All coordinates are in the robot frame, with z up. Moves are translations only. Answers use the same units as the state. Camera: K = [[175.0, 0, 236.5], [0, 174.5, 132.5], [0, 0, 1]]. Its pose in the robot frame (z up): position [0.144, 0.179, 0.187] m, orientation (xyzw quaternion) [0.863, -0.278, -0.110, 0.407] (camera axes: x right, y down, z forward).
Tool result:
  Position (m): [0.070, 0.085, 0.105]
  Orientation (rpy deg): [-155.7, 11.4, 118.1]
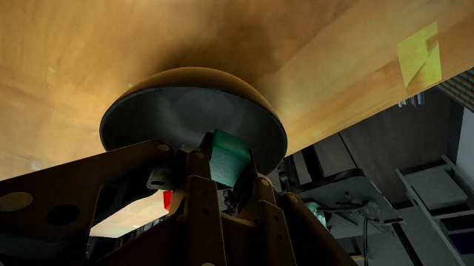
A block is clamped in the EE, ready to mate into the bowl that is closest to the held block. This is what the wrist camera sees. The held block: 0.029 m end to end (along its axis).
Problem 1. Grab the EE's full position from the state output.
[0.070, 0.085, 0.105]

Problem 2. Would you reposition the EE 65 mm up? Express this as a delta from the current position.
[0.000, 0.000, 0.065]
